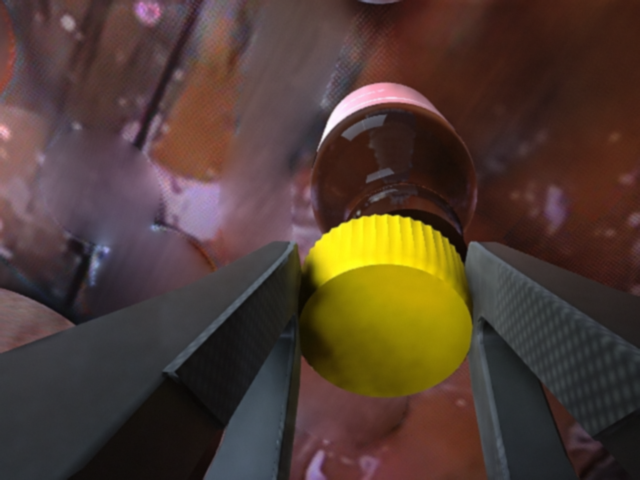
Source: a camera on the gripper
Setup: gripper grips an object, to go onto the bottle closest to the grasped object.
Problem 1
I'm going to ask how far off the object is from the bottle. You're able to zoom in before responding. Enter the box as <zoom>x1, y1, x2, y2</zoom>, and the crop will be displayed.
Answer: <zoom>200, 140, 490, 430</zoom>
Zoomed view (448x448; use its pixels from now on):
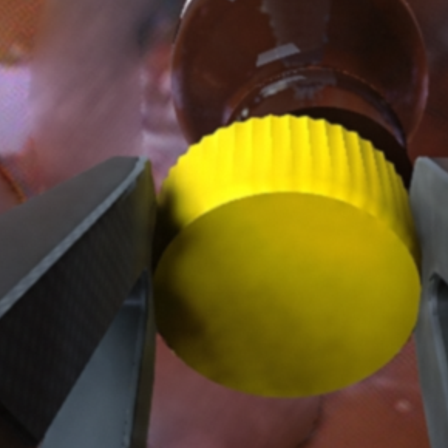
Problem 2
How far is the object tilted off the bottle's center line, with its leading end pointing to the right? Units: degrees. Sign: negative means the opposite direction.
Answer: +1
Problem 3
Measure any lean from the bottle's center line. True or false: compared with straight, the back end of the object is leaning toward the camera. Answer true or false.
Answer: false
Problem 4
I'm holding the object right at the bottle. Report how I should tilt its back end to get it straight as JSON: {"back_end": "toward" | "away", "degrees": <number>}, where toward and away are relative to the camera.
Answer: {"back_end": "toward", "degrees": 10}
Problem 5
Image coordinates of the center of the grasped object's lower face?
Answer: (280, 226)
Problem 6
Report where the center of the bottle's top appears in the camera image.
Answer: (318, 198)
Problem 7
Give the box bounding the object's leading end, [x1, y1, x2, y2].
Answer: [153, 114, 409, 322]
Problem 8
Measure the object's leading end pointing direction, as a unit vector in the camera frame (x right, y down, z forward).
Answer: [0.07, -0.52, 0.85]
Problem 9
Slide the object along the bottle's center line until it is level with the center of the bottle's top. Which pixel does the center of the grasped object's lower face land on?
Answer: (278, 198)
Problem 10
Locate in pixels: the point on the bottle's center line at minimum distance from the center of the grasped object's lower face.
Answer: (323, 226)
